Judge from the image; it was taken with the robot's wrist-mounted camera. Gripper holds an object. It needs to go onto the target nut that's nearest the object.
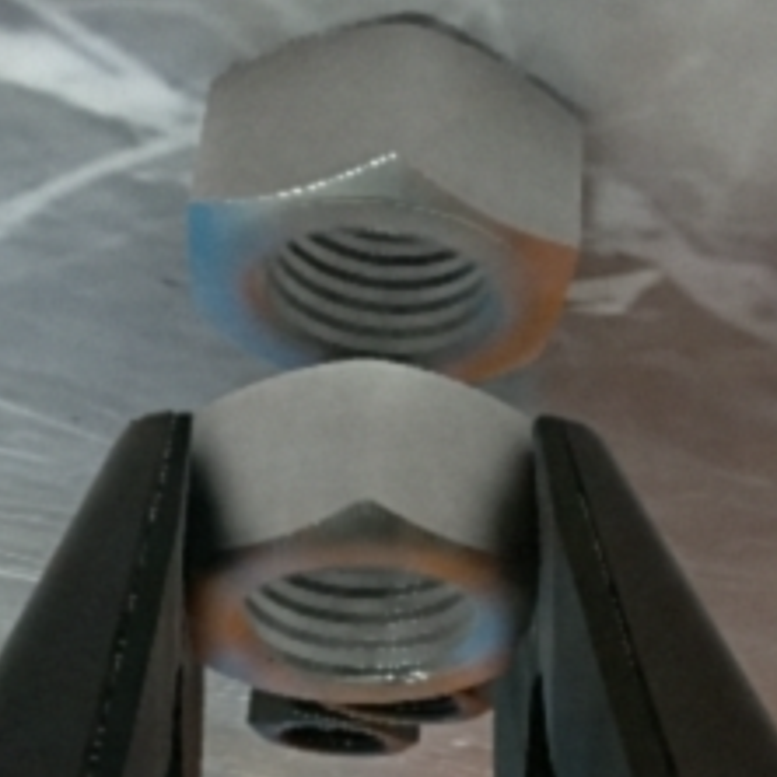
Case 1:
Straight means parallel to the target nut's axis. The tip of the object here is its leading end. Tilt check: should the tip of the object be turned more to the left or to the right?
right

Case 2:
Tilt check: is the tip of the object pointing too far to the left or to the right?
left

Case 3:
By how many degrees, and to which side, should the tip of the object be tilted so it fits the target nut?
5° to the right

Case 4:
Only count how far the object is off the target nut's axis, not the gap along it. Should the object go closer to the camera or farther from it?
Closer

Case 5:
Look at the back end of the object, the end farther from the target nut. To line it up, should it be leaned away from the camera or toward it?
Away
